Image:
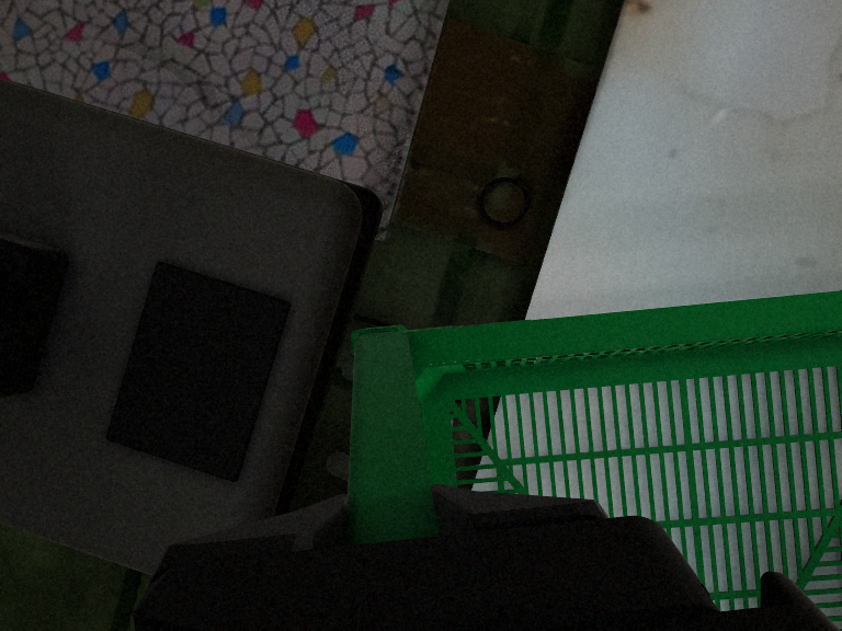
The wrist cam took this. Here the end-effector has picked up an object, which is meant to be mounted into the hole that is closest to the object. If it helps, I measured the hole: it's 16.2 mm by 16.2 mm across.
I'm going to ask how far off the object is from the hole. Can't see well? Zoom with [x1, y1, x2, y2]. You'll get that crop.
[340, 300, 460, 420]
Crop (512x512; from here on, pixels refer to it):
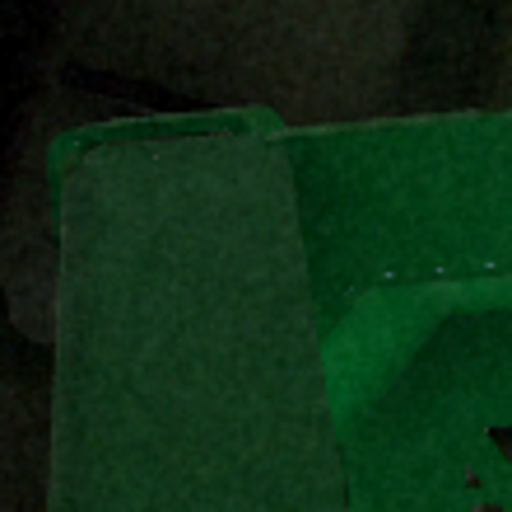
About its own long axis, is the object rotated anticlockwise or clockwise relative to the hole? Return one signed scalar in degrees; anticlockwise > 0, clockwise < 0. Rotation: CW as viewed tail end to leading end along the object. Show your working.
Across its leading end, its midline runs from [90, 232] to [269, 217]
Matched to the hole, that would run from [90, 235] to [268, 214]
So it's rolled about 2° clockwise
Answer: -2
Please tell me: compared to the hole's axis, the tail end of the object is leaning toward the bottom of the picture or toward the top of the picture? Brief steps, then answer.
Leading end at [179, 225]
50 mm back along its center line: [191, 426]
If it were straight, that would be at [94, 269]
The difference has a component of 159.4 px toward the bottom of the picture
At about 13.68 px/mm, that's 159.4 / 13.68 = 11.7 mm
Its tail end leans asin(11.7 / 50) = 14° that way, so its leading end points toward the top of the picture
Answer: down
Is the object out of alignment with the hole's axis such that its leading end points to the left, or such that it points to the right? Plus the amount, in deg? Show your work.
Leading end at [179, 225]
50 mm back along its center line: [191, 426]
If it were straight, that would be at [94, 269]
The difference has a component of 93.3 px to the right
At about 13.48 px/mm, that's 93.3 / 13.48 = 6.9 mm
Its tail end leans asin(6.9 / 50) = 8° that way, so its leading end points to the left
Answer: left, 8 deg
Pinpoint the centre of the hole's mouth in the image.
[159, 228]
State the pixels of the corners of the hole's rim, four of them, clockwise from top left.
[60, 146], [240, 128], [258, 312], [78, 328]
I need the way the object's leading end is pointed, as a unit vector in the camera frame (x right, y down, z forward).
[-0.06, -0.25, 0.97]
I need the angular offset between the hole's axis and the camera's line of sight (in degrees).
8 deg
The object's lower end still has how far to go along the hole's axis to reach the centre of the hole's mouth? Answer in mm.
Unclear from nearly end-on: about 0 to 24 mm. A side view would help.
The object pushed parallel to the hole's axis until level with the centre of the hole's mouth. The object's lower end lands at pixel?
[186, 221]
